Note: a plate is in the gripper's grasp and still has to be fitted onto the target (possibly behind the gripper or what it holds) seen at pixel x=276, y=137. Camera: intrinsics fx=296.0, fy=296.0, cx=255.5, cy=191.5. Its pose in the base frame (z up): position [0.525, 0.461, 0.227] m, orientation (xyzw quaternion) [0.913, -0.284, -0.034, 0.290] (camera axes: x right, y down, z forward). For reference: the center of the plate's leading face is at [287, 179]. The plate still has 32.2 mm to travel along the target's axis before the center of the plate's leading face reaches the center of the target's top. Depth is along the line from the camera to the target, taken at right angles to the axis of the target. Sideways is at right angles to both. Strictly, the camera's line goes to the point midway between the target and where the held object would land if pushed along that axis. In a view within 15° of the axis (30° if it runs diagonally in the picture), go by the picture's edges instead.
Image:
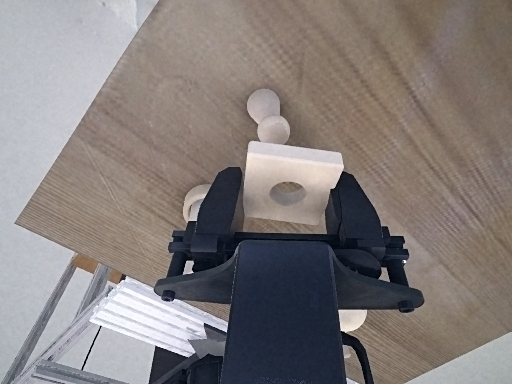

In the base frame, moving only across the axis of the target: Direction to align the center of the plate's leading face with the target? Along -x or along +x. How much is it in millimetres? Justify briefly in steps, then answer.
Move right ≈ 2.5 mm, along [0.98, -0.20, 0.00]
Move farther from the camera ≈ -9.2 mm, along [-0.20, -0.98, 0.00]
x: 2.5 × 0.98 + -9.2 × -0.2 = 4.3 mm
=> 4.3 mm +x

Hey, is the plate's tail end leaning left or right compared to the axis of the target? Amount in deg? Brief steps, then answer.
Leading end at [287, 179]
10 mm back along its center line: [287, 194]
If it were straight, that would be at [291, 190]
The difference has a component of 5.1 px left
At about 2.05 px/mm, that's 5.1 / 2.05 = 2.5 mm
Its tail end leans asin(2.5 / 10) = 14° that way, so its leading end points right
=> 14° left

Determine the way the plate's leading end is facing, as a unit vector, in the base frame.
[0.28, 0.12, -0.95]

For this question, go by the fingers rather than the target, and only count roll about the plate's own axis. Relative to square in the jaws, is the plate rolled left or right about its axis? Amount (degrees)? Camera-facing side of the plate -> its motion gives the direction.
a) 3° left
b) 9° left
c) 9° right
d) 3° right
c

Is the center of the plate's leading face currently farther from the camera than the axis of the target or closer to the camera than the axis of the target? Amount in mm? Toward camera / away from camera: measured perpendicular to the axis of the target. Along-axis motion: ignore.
9.2 mm farther

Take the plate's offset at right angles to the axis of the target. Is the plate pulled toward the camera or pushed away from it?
pushed

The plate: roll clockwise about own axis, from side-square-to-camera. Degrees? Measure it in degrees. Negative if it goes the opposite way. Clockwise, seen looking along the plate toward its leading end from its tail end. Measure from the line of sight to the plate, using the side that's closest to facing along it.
10

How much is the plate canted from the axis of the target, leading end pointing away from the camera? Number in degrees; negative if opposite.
-10

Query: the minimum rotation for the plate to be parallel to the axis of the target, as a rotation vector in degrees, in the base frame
[-7, 16, 0]
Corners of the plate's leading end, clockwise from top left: [249, 138], [342, 150], [317, 211], [242, 202]
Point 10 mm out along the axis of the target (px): [278, 144]
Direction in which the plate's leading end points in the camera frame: [0.07, -0.74, 0.66]
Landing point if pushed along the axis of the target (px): [277, 152]
